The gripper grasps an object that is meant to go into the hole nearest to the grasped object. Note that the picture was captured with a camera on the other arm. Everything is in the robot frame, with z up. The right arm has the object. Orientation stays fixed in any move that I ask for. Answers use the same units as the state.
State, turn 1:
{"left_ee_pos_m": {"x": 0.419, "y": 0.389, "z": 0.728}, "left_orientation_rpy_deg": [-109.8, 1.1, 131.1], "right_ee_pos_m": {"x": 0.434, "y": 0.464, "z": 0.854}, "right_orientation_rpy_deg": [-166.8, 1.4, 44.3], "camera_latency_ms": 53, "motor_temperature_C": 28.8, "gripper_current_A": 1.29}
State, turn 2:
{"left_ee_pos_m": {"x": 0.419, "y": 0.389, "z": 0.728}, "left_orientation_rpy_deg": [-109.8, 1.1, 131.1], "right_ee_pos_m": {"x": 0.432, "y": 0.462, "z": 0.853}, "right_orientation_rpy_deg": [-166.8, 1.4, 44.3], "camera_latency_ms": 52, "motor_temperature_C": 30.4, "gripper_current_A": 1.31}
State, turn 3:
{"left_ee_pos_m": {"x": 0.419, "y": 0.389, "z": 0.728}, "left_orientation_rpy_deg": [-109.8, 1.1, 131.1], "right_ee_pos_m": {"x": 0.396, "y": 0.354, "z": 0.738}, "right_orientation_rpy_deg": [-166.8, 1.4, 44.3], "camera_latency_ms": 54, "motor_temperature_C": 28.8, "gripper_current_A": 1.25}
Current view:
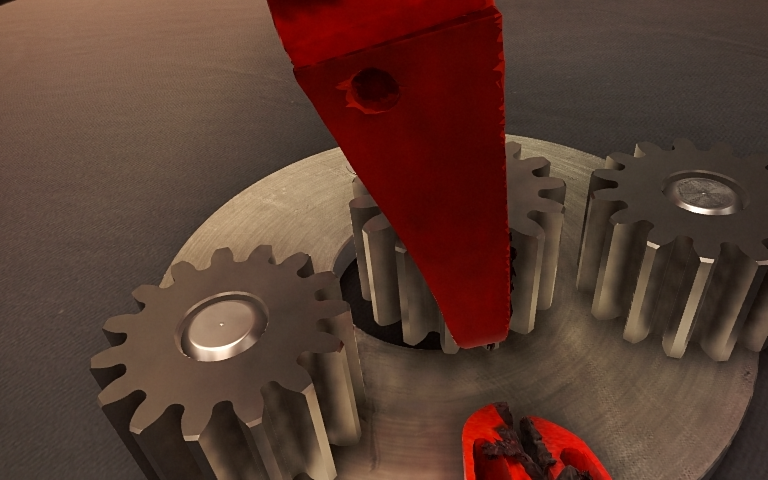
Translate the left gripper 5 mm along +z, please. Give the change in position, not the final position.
{"x": 0.000, "y": 0.000, "z": 0.005}
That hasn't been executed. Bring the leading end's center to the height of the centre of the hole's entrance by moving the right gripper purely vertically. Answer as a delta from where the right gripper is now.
{"x": 0.000, "y": 0.000, "z": -0.004}
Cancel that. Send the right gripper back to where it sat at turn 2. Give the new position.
{"x": 0.432, "y": 0.462, "z": 0.853}
